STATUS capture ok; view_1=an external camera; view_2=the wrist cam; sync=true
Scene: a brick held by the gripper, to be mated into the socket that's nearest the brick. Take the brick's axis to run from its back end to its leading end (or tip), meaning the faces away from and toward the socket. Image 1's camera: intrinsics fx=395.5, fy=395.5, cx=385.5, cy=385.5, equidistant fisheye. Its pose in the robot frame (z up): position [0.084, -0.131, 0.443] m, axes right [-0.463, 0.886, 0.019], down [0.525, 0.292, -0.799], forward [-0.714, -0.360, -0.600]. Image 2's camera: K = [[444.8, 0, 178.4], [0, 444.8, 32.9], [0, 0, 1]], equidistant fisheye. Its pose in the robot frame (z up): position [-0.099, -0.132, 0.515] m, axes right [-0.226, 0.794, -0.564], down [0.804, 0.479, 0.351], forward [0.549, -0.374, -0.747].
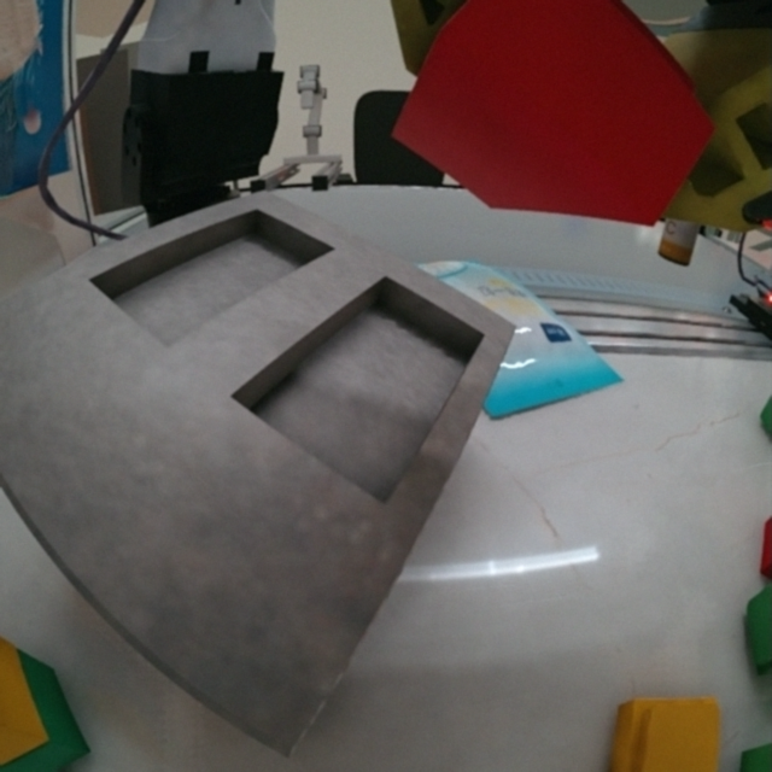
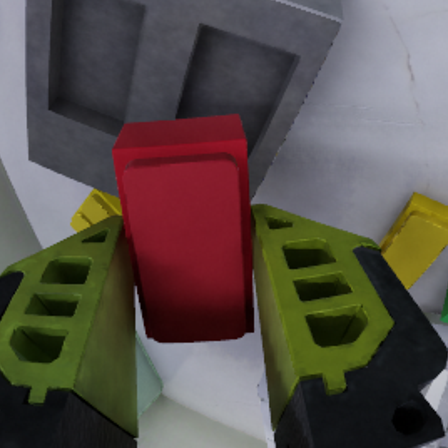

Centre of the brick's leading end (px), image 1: (478, 157)
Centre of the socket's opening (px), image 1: (385, 357)
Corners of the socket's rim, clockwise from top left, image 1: (229, 396), (385, 275), (485, 334), (386, 505)
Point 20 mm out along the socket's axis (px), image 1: (415, 291)
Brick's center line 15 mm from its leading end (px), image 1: (523, 100)
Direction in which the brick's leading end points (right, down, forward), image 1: [-0.57, 0.75, 0.33]
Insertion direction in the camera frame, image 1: [-0.32, 0.66, 0.69]
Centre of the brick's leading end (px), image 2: (191, 218)
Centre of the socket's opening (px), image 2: (223, 112)
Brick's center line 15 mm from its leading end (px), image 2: (190, 246)
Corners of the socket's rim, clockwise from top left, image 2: (199, 22), (301, 56), (242, 180), (162, 153)
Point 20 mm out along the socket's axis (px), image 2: (212, 148)
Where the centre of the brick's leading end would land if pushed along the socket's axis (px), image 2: (224, 112)
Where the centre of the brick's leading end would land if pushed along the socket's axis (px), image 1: (386, 358)
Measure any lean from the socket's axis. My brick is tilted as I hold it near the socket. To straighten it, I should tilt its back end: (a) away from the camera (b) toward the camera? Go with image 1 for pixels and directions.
b
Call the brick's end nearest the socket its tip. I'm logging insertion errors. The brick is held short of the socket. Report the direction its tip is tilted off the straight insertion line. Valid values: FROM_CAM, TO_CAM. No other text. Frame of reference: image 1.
TO_CAM
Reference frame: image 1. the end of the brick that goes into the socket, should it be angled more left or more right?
right
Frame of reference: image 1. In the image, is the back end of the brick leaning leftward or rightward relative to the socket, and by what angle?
Rightward, 12°
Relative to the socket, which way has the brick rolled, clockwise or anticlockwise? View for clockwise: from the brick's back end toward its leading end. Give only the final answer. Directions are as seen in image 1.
Anticlockwise
